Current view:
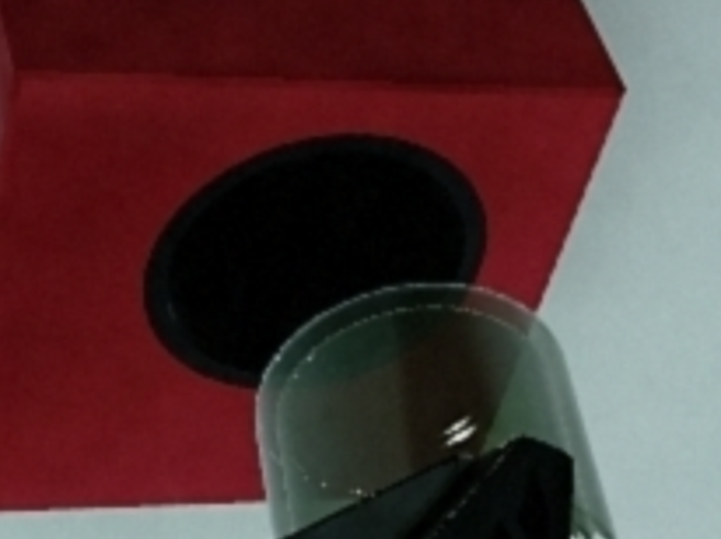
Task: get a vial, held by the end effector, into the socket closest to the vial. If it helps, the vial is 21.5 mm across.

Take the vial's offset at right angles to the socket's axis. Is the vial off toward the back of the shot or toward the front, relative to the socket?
Toward the front
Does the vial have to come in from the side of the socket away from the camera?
No
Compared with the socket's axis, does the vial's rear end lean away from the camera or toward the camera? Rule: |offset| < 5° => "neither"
neither
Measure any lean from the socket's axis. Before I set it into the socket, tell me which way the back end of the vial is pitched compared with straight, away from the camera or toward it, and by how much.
Toward the camera by 4°
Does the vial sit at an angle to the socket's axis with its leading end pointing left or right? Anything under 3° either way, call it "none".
right
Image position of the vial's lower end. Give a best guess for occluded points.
[411, 393]
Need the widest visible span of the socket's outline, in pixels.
306 px
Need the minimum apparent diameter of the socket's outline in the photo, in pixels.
210 px
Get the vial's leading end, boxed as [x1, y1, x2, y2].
[253, 278, 565, 498]
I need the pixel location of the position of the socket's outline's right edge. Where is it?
[462, 217]
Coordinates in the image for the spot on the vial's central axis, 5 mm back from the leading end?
[422, 447]
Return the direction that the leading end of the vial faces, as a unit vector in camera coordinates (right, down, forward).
[-0.16, -0.70, 0.69]
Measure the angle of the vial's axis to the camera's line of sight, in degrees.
47°
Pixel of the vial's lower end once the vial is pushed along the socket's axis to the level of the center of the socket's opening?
[352, 230]
